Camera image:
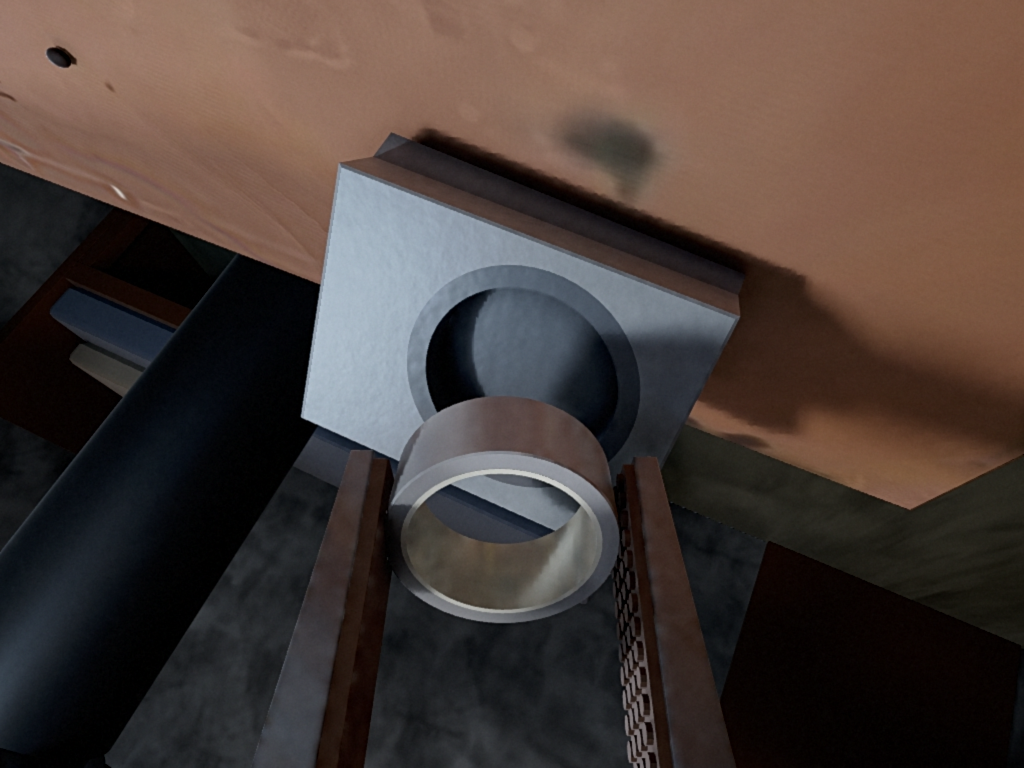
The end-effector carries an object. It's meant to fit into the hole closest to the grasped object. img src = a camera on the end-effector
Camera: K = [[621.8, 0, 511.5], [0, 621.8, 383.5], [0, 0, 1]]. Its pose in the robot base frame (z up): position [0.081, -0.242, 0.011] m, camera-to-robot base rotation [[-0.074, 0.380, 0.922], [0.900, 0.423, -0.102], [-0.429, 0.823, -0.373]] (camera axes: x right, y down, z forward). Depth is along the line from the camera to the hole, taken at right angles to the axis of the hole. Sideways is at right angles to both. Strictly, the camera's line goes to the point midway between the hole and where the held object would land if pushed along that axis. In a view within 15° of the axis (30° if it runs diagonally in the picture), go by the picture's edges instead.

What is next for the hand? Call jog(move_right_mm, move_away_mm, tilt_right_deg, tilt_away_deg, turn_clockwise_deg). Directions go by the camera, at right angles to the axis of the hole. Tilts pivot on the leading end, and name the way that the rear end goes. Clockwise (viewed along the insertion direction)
jog(-9.0, -12.2, -18, 1, 0)
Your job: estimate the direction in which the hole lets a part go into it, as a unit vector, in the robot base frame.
[0.63, 0.00, -0.78]
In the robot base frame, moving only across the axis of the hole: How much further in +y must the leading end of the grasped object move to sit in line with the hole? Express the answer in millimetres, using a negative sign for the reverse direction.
-7.3
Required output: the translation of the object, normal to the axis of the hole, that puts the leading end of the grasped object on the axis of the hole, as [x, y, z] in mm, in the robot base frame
[-10.3, -7.3, -8.3]
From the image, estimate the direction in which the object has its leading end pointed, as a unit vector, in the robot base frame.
[0.58, -0.30, -0.75]
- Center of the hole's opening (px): (517, 384)
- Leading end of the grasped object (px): (503, 483)
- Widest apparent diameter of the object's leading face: 211 px
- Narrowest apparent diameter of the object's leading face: 162 px
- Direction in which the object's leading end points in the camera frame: [0.01, -0.53, 0.85]
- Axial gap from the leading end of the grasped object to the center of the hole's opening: 19.0 mm
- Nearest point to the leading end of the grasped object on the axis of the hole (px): (492, 421)
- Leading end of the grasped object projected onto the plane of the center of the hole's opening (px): (526, 441)
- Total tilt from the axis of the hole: 18°
